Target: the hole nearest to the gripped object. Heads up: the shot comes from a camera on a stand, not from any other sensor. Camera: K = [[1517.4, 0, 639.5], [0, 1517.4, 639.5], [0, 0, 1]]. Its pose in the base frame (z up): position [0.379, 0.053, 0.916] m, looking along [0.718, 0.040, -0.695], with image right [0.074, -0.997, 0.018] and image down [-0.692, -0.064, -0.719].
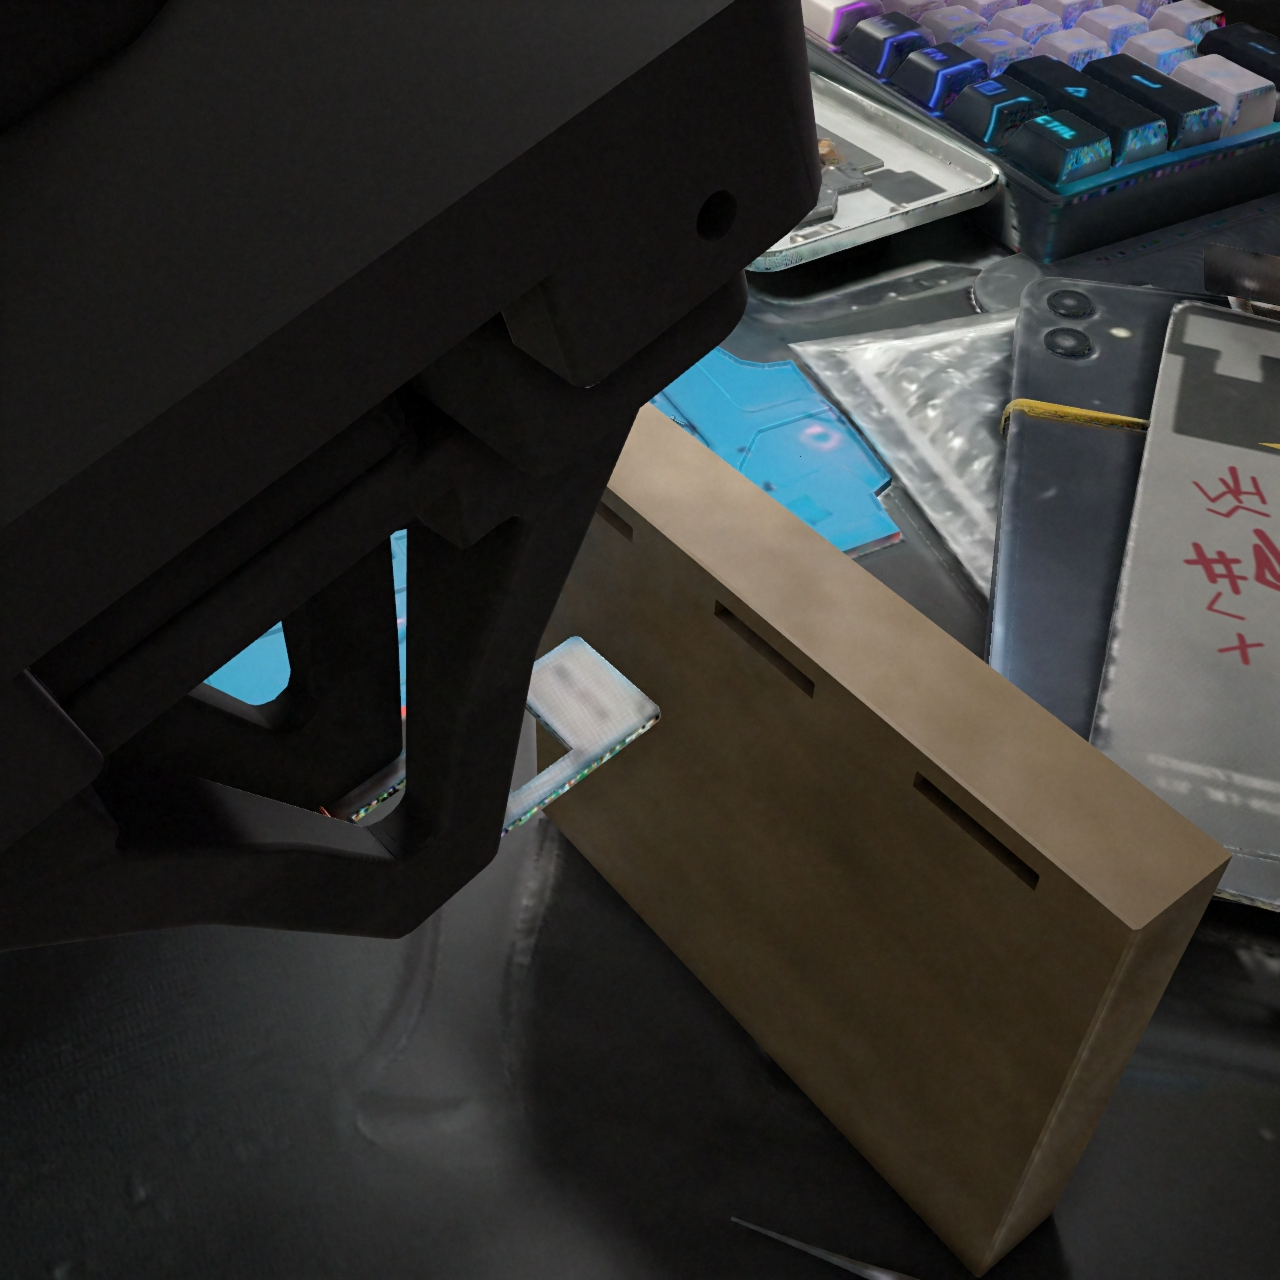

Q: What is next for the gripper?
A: Swing the gripped object's rear end 6° toward the top of the picture and 8° toward the viewer, pivoting on its leading end. Shift the gripped object 5 mm toward the bottom of the picture and 3 mm toward the viewer. Then push it straight in.
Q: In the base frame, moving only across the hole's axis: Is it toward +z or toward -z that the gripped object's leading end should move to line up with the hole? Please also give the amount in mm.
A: -z, 1 mm
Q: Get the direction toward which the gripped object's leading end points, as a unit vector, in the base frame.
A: [0.66, -0.73, 0.17]
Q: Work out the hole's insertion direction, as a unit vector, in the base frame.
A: [0.68, -0.74, 0.00]
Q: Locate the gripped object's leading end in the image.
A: (620, 673)
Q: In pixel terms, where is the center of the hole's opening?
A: (763, 647)
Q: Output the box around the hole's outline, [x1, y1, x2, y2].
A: [714, 598, 815, 699]
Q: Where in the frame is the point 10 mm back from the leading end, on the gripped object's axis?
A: (551, 720)
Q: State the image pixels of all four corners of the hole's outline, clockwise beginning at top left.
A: (715, 598), (815, 683), (812, 699), (714, 614)
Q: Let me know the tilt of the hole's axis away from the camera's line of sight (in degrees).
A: 59°
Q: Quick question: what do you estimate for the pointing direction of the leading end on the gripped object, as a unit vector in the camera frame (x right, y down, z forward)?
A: [0.78, -0.53, 0.33]
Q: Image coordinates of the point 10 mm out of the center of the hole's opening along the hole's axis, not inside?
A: (698, 684)
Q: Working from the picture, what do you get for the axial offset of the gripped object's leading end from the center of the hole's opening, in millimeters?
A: 17 mm
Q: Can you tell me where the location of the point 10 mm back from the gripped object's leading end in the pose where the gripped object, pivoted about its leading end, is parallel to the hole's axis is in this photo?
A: (550, 711)
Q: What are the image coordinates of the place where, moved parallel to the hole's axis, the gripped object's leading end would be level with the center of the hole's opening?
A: (729, 614)
